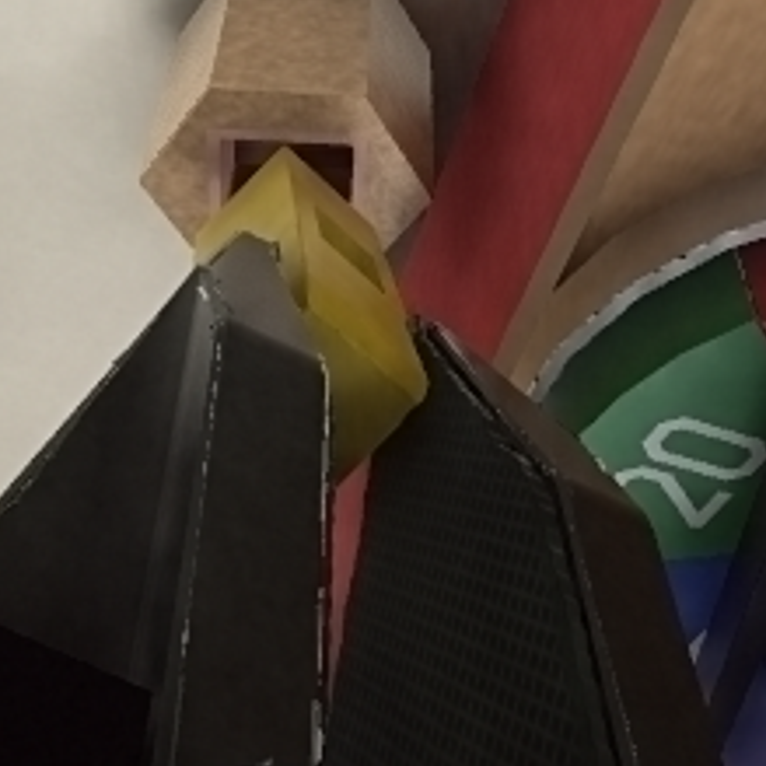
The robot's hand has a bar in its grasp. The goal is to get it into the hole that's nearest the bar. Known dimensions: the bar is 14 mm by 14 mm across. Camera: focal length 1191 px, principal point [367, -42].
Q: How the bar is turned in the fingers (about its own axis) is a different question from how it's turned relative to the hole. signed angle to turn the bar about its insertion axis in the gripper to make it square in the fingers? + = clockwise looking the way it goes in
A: -15°

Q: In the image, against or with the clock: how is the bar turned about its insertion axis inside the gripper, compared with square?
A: with the clock

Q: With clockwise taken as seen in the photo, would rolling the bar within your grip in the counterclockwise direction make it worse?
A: No

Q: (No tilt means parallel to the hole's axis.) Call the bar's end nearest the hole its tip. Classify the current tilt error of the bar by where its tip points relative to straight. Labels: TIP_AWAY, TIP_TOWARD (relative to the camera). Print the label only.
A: TIP_AWAY

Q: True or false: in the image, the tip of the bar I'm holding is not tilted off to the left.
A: False

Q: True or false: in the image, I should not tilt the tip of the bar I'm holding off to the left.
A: True

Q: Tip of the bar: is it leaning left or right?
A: Left.
